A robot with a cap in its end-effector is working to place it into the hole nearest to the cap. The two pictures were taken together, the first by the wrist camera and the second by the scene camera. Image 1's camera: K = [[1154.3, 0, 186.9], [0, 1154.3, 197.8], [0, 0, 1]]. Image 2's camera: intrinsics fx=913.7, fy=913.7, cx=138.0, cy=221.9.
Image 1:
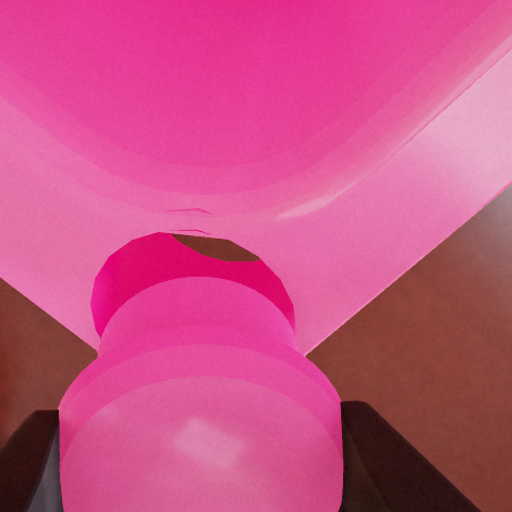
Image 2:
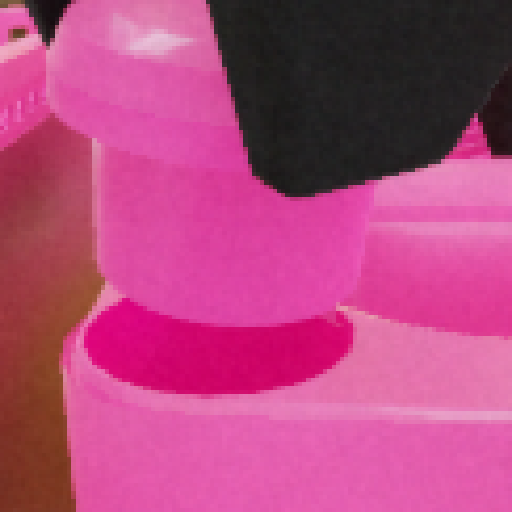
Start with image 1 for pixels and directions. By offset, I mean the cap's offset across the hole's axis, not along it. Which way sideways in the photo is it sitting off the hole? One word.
right
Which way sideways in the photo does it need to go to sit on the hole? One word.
left
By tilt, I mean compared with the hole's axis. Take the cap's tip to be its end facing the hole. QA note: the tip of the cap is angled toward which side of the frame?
Left
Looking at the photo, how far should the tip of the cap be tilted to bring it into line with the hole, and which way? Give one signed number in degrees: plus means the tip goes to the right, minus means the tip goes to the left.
11°
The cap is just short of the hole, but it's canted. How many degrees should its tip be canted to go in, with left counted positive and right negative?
-11°
